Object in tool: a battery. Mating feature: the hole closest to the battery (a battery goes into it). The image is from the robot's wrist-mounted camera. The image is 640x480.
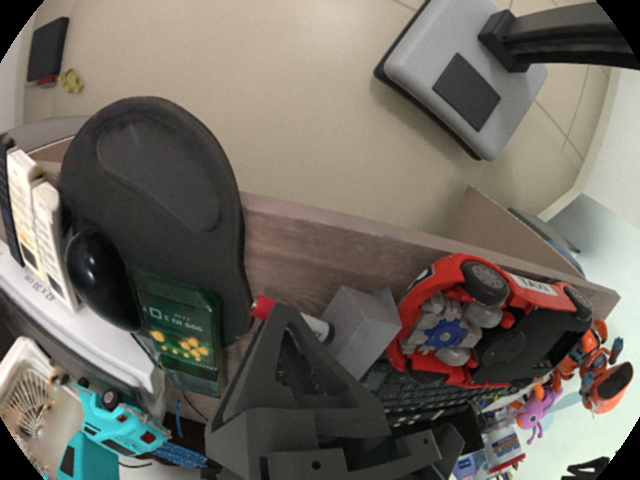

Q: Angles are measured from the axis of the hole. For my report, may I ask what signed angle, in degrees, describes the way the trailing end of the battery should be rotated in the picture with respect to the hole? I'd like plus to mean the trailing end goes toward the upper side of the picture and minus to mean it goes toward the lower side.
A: -8°
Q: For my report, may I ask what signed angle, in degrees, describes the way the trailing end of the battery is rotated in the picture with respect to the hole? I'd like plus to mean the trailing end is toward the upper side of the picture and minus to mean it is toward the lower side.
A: +8°
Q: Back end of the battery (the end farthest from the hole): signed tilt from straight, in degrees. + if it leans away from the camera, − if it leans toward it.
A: 7°
